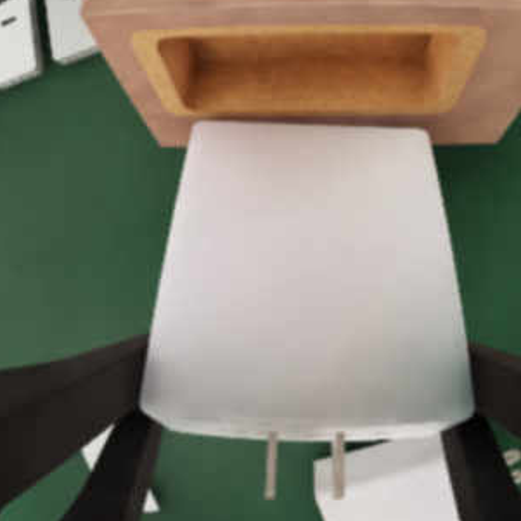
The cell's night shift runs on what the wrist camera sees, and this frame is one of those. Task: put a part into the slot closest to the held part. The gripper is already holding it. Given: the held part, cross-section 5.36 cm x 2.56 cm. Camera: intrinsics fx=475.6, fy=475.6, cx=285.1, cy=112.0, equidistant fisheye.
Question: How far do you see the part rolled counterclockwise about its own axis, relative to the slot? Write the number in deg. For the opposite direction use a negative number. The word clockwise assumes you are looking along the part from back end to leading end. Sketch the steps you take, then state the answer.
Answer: Across its leading end, its midline runs from (197, 156) to (418, 164)
Matched to the slot, that would run from (198, 161) to (420, 159)
So it's rolled about 4° clockwise
Answer: -4
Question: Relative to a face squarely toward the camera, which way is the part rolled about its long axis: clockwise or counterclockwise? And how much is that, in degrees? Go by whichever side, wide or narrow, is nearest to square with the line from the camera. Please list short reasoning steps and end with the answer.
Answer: Across its leading end, its midline runs from (197, 156) to (418, 164)
Square to the camera, that would run from (198, 160) to (419, 160)
So it's rolled about 3° clockwise
Answer: Clockwise, 3°
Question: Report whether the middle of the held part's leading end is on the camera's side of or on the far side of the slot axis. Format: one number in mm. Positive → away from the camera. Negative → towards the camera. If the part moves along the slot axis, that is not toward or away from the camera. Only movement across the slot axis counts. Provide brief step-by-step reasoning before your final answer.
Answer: Leading end at (309, 161), slot at (308, 76)
Gap along the axis ≈ 5.2 mm
Pushed straight in, it lands at (309, 141)
Its miss has a component of 64.4 px away from the camera
Scale that way ≈ 2.26 px/mm
Offset = 64.4 / 2.26 = 28.5 mm
Answer: 28.5
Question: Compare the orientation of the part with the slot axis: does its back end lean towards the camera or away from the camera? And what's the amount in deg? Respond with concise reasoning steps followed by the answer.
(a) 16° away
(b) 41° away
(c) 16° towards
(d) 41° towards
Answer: If it were straight, the part would be seen about 67° from end-on
It's seen about 51° from end-on
Its back end leans 67 - 51 = 16° towards the camera, so its leading end points away from the camera
Answer: c
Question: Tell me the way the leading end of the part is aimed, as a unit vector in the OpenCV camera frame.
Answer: [0.03, -0.70, 0.71]
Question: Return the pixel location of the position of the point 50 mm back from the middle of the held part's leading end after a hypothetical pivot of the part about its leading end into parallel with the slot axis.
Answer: (308, 378)
